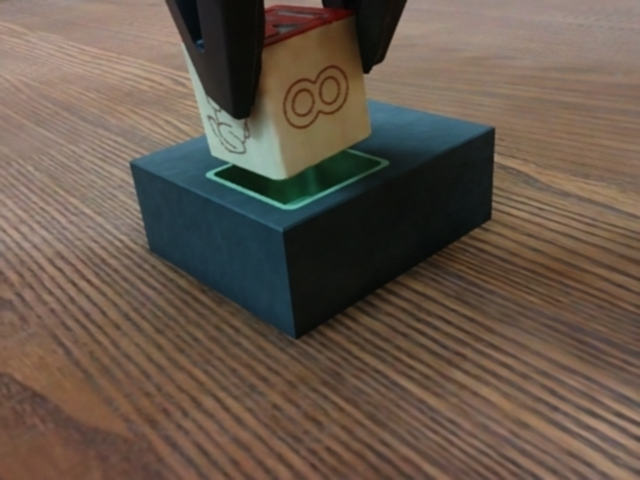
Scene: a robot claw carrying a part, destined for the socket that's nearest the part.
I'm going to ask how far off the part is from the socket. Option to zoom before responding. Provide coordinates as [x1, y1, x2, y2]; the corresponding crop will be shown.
[70, 0, 420, 350]
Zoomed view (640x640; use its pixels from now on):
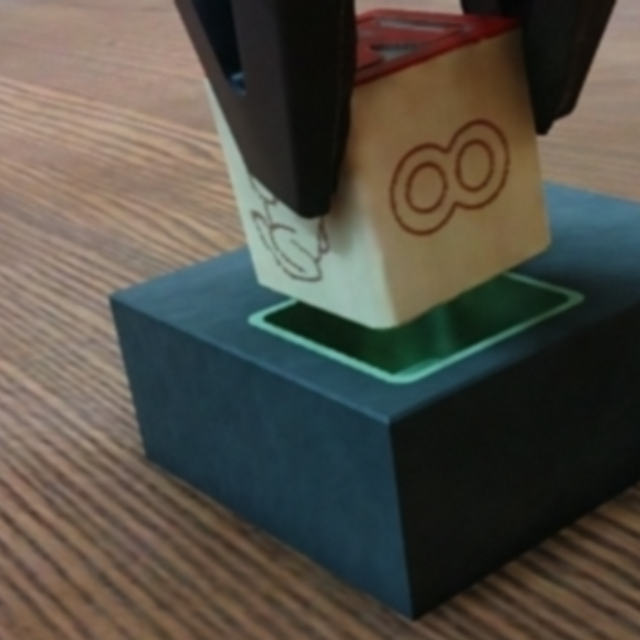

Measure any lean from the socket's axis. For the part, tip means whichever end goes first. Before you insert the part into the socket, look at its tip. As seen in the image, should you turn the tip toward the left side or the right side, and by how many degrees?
The left side, 5 degrees

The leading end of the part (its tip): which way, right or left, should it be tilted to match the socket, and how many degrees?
Left, 5°

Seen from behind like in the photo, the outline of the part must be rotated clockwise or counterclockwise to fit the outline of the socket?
counterclockwise

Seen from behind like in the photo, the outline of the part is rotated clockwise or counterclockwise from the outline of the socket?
clockwise

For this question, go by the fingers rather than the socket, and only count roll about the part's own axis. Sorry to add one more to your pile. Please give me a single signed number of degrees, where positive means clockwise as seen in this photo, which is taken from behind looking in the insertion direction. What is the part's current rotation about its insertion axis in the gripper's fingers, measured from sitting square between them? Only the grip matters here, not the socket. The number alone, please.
-11

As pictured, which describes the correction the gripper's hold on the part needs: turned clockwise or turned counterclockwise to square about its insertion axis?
It needs to be turned clockwise.

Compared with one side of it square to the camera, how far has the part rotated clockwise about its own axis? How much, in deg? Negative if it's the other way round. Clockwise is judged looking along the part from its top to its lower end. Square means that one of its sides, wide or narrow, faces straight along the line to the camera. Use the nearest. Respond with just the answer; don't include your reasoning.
-35

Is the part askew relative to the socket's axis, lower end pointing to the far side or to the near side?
Far side

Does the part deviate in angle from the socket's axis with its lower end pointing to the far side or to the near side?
Far side

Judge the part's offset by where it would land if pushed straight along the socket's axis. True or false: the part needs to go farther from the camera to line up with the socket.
True

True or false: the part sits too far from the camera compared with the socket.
False
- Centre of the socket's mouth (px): (414, 308)
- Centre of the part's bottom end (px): (403, 266)
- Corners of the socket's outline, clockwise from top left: (255, 318), (424, 251), (576, 297), (402, 379)
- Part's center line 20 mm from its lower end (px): (374, 123)
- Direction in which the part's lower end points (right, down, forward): [0.16, 0.85, 0.51]
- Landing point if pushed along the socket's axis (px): (408, 314)
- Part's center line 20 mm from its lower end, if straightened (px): (387, 120)
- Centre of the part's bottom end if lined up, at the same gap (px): (409, 260)
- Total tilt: 5°
